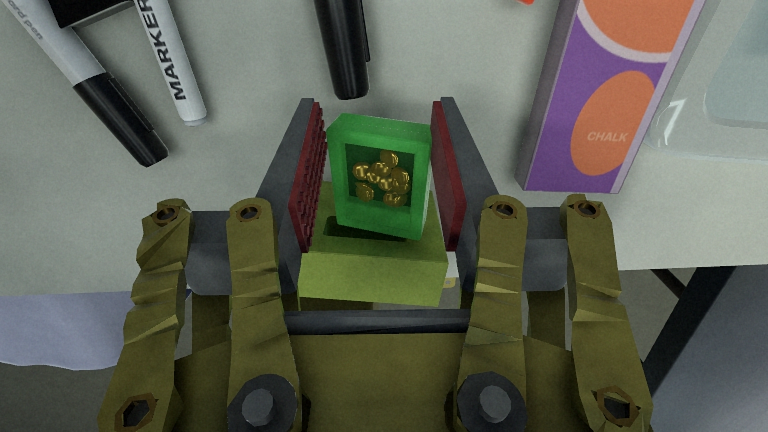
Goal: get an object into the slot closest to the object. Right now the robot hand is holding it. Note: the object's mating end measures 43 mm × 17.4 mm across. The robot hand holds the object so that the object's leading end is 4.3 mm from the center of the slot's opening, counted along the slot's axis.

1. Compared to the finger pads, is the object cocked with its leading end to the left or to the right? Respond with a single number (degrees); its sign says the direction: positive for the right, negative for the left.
0
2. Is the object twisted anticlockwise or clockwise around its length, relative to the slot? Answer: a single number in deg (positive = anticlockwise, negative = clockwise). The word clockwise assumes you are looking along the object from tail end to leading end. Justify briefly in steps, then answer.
Across its leading end, its midline runs from (342, 214) to (423, 230)
Matched to the slot, that would run from (340, 221) to (423, 223)
So it's rolled about 15° clockwise
Answer: -15
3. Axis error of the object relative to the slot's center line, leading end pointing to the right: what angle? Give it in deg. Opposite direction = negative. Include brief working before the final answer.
Leading end at (381, 222)
50 mm back along its center line: (381, 134)
If it were straight, that would be at (392, 126)
The difference has a component of 9.9 px to the left
At about 2.36 px/mm, that's 9.9 / 2.36 = 4.2 mm
Its tail end leans asin(4.2 / 50) = 5° that way, so its leading end points to the right
Answer: 5
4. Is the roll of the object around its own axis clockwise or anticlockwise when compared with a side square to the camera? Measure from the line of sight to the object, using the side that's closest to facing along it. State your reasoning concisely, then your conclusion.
Across its leading end, its midline runs from (342, 214) to (423, 230)
Square to the camera, that would run from (339, 222) to (423, 222)
So it's rolled about 16° clockwise
Answer: clockwise
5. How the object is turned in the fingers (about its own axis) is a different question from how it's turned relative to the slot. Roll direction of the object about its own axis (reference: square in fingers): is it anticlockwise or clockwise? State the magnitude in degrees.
clockwise, 17 degrees
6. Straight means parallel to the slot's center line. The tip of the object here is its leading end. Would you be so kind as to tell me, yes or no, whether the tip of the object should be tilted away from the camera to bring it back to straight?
No
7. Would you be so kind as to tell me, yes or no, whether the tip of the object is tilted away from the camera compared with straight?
Yes
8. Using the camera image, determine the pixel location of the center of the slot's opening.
(367, 228)
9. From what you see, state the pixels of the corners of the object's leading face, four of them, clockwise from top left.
(348, 204), (426, 219), (419, 242), (336, 225)
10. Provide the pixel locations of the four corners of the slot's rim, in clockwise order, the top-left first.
(327, 215), (409, 222), (411, 242), (322, 235)
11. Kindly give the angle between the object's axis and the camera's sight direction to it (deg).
46 degrees
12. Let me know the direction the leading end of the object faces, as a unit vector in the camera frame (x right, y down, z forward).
[0.00, 0.74, 0.68]
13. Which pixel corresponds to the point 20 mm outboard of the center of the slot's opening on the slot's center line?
(370, 194)
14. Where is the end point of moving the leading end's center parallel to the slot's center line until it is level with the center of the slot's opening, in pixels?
(381, 229)
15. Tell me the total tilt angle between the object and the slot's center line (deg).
11 degrees
